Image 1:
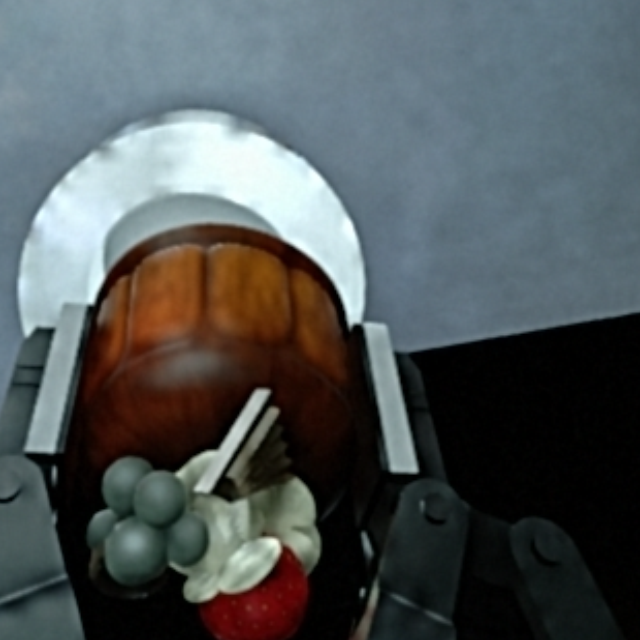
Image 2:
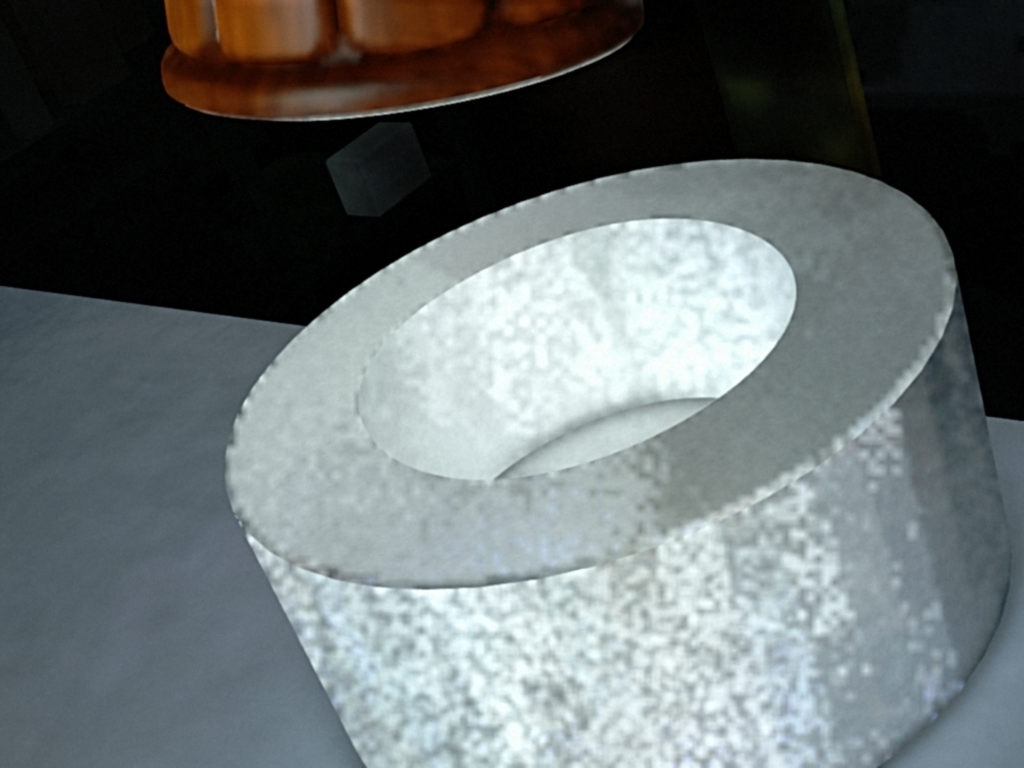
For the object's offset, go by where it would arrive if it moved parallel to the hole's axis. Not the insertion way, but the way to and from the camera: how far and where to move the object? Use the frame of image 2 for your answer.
2.3 mm closer to the camera

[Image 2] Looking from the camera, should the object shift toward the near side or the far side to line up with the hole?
Near side

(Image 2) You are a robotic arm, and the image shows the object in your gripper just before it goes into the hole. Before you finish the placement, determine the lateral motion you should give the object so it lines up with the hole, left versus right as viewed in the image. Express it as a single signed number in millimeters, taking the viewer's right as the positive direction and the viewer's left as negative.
+8.2 mm

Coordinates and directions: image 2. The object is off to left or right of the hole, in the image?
Left

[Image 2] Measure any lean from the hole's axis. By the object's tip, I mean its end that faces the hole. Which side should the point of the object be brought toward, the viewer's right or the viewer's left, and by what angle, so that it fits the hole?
The viewer's right, 11.7°

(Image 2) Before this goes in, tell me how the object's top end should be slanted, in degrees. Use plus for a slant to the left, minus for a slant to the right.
+11.7°

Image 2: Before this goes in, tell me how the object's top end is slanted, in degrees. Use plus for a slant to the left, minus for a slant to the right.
-11.7°

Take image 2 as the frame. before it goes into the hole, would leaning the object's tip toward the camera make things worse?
yes

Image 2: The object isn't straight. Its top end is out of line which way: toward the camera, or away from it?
away

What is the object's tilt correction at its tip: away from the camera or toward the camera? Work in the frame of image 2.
The tip needs 4.3° away from the camera.
